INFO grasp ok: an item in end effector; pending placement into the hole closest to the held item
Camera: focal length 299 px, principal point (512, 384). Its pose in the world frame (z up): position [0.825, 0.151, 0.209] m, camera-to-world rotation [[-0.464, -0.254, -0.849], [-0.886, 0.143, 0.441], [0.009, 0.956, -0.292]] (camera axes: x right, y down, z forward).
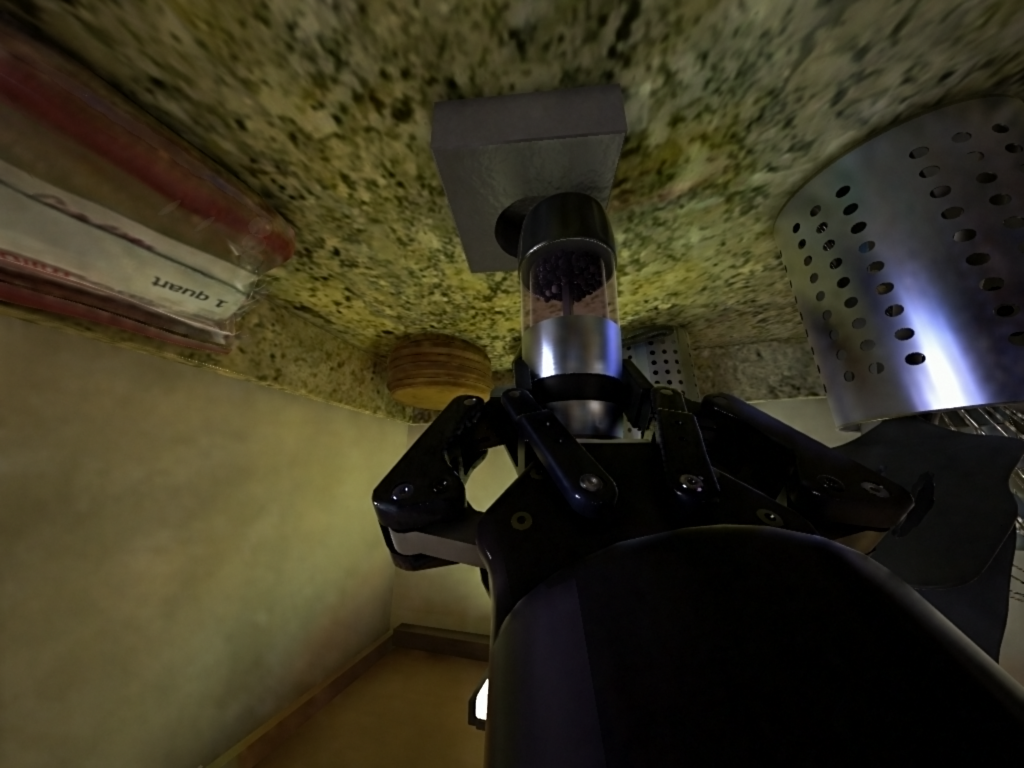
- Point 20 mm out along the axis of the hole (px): (536, 254)

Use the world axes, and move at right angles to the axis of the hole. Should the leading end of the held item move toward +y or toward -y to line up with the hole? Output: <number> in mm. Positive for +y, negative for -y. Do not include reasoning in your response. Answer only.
24.3
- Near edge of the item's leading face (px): (564, 190)
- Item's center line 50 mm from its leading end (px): (567, 293)

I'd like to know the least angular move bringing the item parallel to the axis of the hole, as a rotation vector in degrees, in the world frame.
[1, 0, 0]

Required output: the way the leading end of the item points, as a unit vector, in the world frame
[-0.01, -0.02, -1.00]
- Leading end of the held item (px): (563, 227)
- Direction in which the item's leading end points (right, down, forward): [0.01, -0.96, 0.29]
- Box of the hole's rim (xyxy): [494, 195, 578, 260]

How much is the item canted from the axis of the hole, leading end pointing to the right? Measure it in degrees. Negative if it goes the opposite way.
1.0

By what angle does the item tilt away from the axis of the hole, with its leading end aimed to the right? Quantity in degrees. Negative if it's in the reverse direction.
1.0

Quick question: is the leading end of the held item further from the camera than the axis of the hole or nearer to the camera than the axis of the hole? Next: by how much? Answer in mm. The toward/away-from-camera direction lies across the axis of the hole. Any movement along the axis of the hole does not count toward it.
Nearer, 19.1 mm
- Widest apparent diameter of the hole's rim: 84 px
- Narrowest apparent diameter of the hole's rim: 65 px
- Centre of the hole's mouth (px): (536, 232)
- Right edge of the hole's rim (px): (578, 226)
